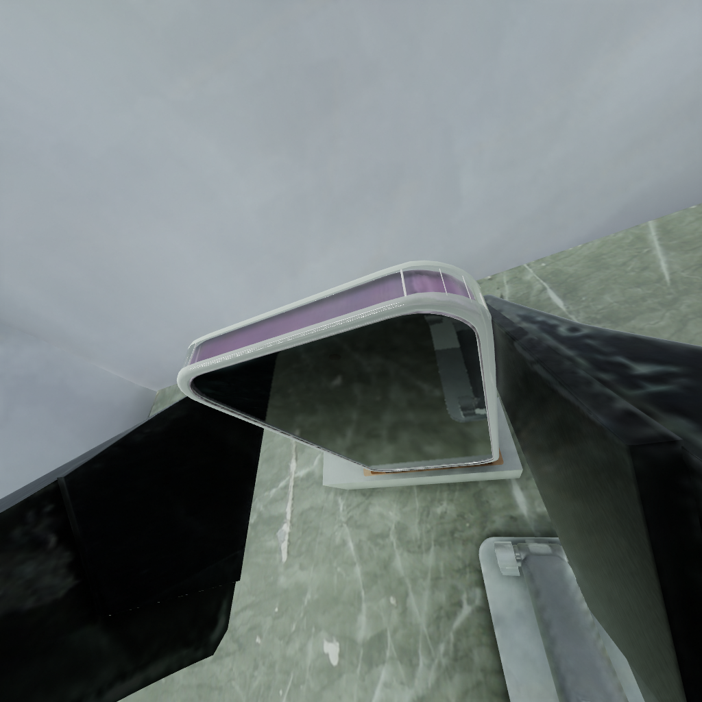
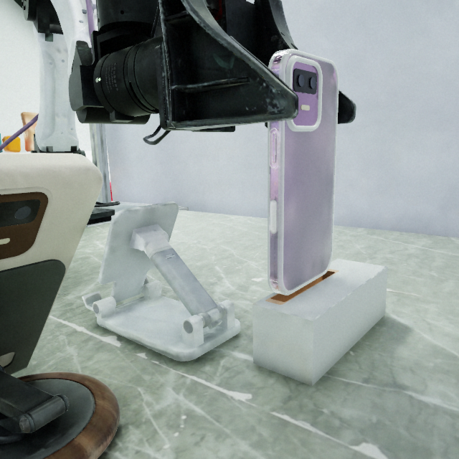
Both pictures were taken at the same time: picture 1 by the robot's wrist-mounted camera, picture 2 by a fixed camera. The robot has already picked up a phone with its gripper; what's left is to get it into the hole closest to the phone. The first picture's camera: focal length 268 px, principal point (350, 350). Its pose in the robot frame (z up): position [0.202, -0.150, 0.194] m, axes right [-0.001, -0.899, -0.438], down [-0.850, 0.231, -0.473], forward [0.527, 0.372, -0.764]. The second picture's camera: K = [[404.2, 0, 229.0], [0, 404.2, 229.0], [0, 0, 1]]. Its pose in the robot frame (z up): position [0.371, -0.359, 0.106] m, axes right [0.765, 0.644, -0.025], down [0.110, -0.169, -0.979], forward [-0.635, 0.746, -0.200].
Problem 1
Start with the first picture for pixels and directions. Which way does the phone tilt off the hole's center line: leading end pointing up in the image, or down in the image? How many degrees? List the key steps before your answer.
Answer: Leading end at (431, 459)
50 mm back along its center line: (410, 441)
If it were straight, that would be at (409, 443)
The difference has a component of 1.7 px up in the image
At about 2.12 px/mm, that's 1.7 / 2.12 = 0.8 mm
Its tail end leans asin(0.8 / 50) = 1° that way, so its leading end points down in the image
Answer: down, 1 deg

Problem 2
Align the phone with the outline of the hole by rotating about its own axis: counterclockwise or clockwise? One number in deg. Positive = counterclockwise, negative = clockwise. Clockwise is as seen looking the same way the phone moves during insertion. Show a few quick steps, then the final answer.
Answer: Across its leading end, its midline runs from (386, 464) to (482, 455)
Matched to the hole, that would run from (386, 464) to (482, 454)
So it's rolled about 0°
Answer: 0

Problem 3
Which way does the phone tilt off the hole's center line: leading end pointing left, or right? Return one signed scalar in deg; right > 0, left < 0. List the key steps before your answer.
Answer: Leading end at (431, 459)
50 mm back along its center line: (410, 441)
If it were straight, that would be at (409, 443)
The difference has a component of 1.2 px right
At about 2.02 px/mm, that's 1.2 / 2.02 = 0.6 mm
Its tail end leans asin(0.6 / 50) = 1° that way, so its leading end points left
Answer: -1

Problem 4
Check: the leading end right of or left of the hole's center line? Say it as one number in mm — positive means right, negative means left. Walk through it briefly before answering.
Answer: Leading end at (431, 459), hole at (425, 460)
Gap along the axis ≈ 1.8 mm
Pushed straight in, it lands at (431, 460)
Its miss has a component of 6.0 px right
Scale that way ≈ 1.58 px/mm
Offset = 6.0 / 1.58 = 3.8 mm
Answer: +3.8
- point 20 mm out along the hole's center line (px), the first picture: (418, 454)
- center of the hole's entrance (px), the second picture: (305, 284)
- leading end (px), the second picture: (302, 283)
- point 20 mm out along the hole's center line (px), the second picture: (306, 257)
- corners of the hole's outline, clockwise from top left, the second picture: (269, 298), (322, 269), (336, 272), (284, 302)
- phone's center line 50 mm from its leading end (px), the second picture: (304, 214)
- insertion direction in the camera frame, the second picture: [0.02, 0.98, 0.20]
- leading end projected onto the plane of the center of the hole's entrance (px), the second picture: (302, 285)
